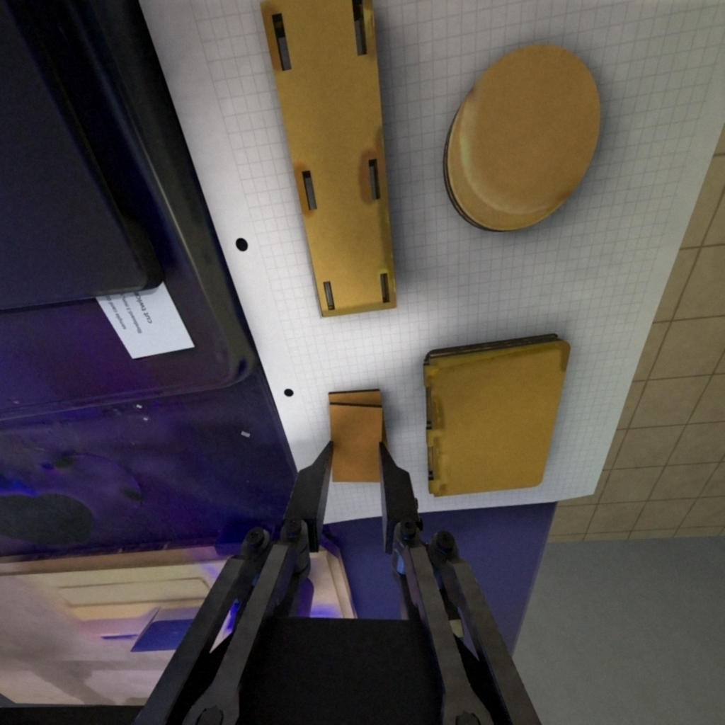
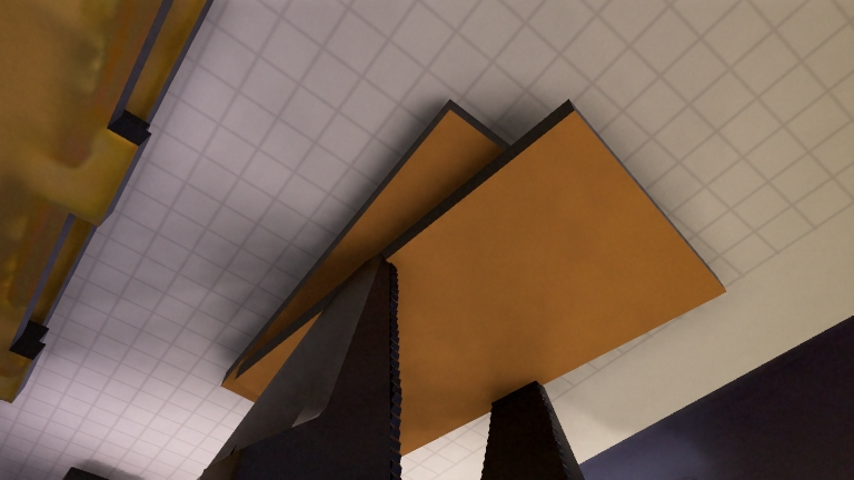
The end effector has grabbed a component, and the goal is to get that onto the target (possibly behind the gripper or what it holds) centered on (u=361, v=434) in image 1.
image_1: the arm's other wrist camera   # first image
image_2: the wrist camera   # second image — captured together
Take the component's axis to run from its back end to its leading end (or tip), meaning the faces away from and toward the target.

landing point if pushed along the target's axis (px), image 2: (450, 316)
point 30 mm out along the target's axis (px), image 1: (361, 472)
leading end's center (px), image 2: (450, 322)
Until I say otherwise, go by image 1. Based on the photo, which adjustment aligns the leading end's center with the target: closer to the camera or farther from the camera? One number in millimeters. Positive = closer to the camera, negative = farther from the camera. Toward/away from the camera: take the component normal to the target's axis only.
7
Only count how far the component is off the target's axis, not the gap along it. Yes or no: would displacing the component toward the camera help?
Yes
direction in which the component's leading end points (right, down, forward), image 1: [0.01, -0.41, 0.91]
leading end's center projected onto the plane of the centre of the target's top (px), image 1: (357, 442)
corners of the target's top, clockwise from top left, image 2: (455, 103), (647, 258), (369, 458), (206, 384)
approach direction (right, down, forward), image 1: [0.01, -0.41, 0.91]
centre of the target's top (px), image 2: (400, 328)
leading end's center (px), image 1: (357, 443)
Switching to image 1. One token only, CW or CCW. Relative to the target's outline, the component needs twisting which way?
CCW
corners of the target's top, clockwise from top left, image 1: (327, 394), (383, 389), (391, 468), (343, 471)
